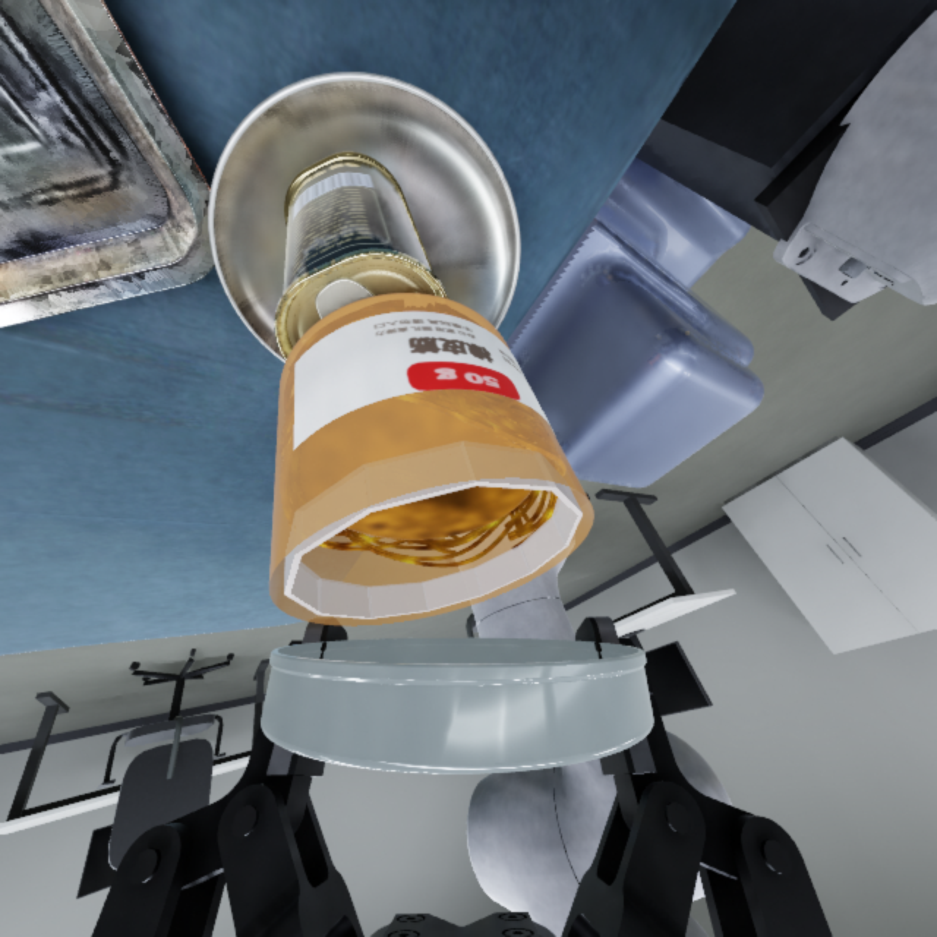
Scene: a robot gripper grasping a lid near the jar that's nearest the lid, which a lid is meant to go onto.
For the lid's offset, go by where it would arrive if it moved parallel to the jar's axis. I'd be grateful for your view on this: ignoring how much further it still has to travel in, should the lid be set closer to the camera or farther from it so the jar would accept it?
closer
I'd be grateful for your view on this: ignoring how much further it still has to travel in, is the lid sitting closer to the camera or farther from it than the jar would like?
farther
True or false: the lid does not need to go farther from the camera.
True
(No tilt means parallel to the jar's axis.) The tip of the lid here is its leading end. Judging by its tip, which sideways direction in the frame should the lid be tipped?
Left
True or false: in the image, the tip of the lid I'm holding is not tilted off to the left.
True
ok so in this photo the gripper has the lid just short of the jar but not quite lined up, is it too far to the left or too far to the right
too far to the left
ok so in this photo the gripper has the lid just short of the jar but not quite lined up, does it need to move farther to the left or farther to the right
farther to the right
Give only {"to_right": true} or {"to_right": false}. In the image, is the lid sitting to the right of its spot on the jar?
{"to_right": false}
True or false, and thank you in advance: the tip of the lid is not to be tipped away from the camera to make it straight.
False
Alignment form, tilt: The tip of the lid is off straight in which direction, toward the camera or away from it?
The tip is off straight by 12.8° toward the camera.
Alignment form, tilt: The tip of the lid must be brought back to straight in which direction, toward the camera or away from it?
The tip must be brought back 12.8° away from the camera.
